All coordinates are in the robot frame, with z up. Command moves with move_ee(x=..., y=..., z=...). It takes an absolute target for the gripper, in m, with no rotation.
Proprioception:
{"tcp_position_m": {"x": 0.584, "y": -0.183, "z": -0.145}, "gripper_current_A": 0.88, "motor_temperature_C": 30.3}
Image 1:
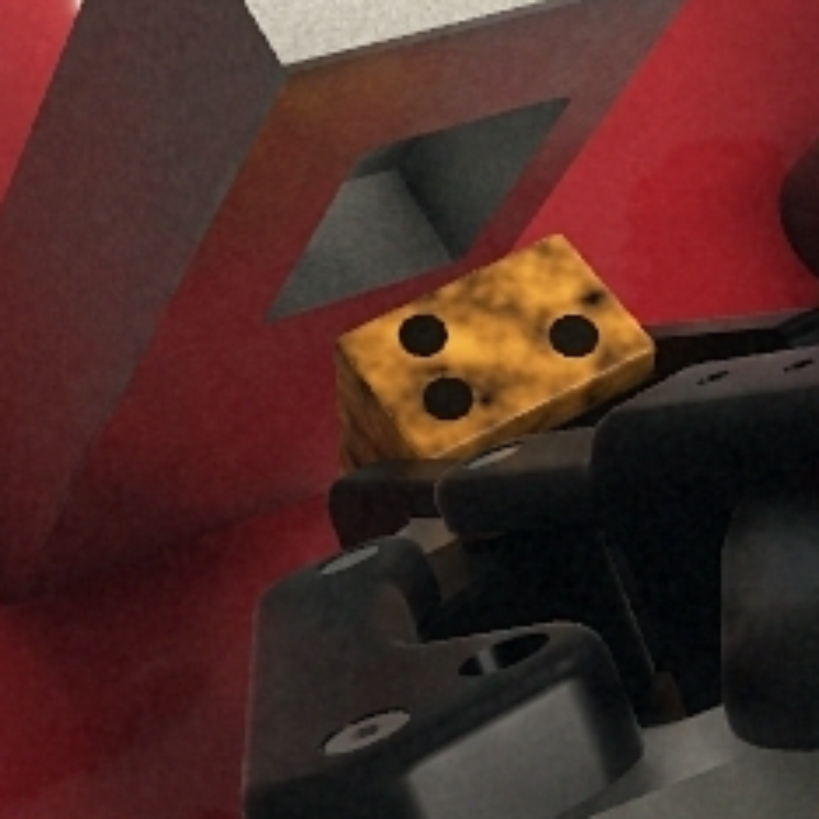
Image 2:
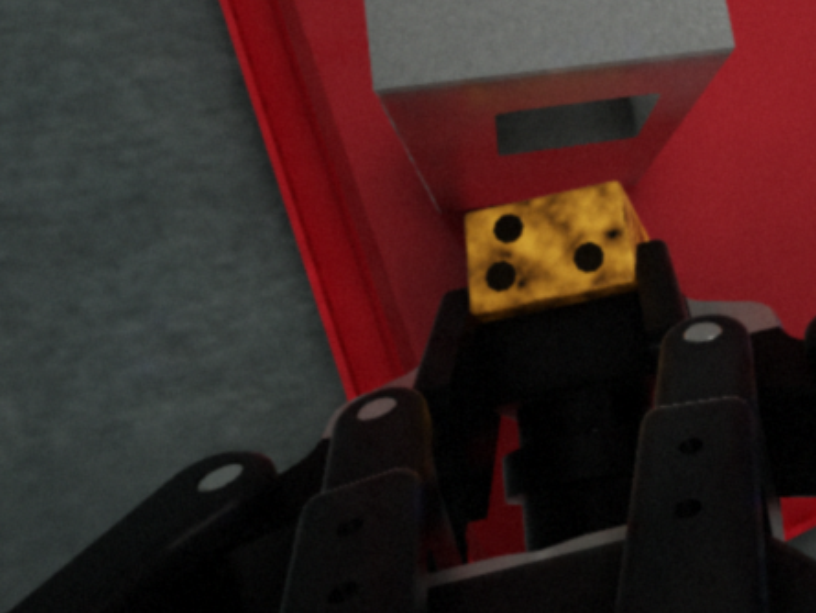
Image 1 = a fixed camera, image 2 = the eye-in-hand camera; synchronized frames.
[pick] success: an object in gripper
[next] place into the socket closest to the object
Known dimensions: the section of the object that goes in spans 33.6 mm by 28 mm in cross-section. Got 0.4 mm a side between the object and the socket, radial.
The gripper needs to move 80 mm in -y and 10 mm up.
move_ee(x=0.584, y=-0.263, z=-0.135)
